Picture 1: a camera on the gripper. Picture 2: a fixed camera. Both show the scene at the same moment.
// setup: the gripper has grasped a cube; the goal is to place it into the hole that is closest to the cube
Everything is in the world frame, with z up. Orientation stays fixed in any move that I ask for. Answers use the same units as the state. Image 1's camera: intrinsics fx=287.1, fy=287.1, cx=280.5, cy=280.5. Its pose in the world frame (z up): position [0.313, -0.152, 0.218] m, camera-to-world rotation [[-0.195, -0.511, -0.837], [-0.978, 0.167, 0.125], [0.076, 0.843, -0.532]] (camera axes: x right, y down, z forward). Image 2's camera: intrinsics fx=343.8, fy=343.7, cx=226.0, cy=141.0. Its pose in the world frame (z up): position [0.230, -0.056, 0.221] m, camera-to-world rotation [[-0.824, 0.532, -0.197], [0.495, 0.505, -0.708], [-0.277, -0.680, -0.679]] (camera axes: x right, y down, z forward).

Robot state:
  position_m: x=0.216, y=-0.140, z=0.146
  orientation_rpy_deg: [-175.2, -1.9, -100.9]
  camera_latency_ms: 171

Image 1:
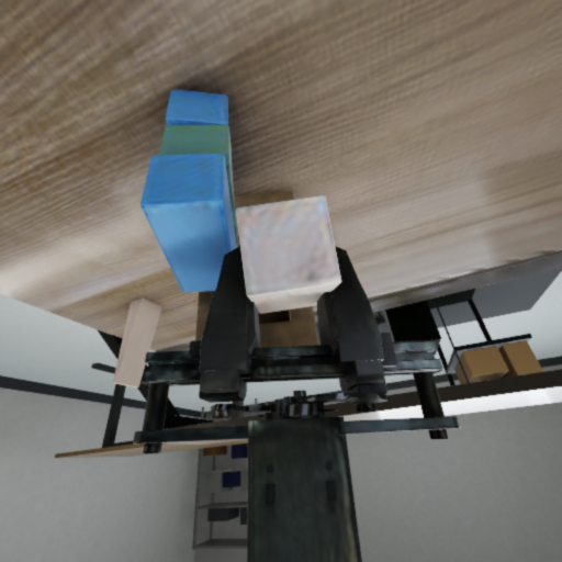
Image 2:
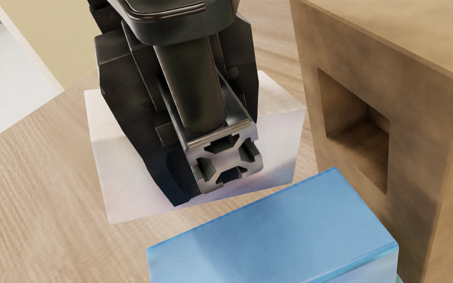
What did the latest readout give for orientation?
[-175.2, -1.9, -100.9]
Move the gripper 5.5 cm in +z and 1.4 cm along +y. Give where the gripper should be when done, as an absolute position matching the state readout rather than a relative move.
x=0.216, y=-0.126, z=0.201
